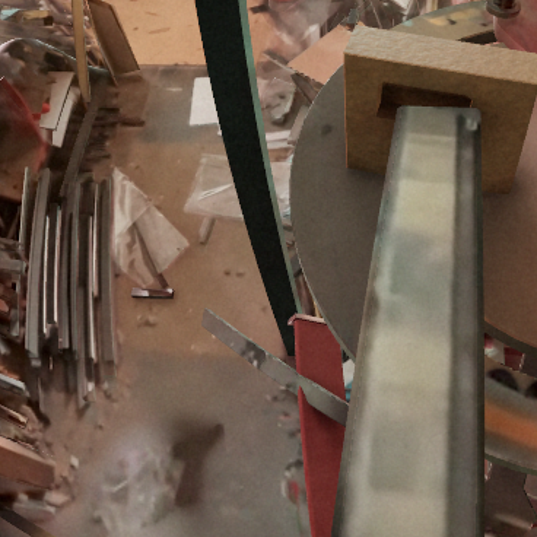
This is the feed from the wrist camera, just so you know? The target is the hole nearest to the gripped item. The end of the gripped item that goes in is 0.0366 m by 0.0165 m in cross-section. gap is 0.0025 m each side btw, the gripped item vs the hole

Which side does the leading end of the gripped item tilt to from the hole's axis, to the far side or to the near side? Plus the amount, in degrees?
Far side, 5 degrees

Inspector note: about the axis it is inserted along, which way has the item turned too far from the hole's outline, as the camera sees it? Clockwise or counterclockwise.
counterclockwise

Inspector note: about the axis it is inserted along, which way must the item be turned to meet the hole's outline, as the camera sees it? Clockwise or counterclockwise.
clockwise

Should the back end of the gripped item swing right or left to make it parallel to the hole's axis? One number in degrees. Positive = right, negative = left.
-8

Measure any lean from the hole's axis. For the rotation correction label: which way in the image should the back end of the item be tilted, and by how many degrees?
Left, 8°
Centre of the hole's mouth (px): (422, 107)
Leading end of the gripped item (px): (437, 121)
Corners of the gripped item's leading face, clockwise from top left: (396, 105), (480, 107), (477, 136), (395, 134)
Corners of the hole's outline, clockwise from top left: (376, 80), (472, 96), (466, 131), (375, 116)
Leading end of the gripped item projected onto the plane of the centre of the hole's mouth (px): (439, 113)
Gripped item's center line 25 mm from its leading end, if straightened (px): (428, 164)
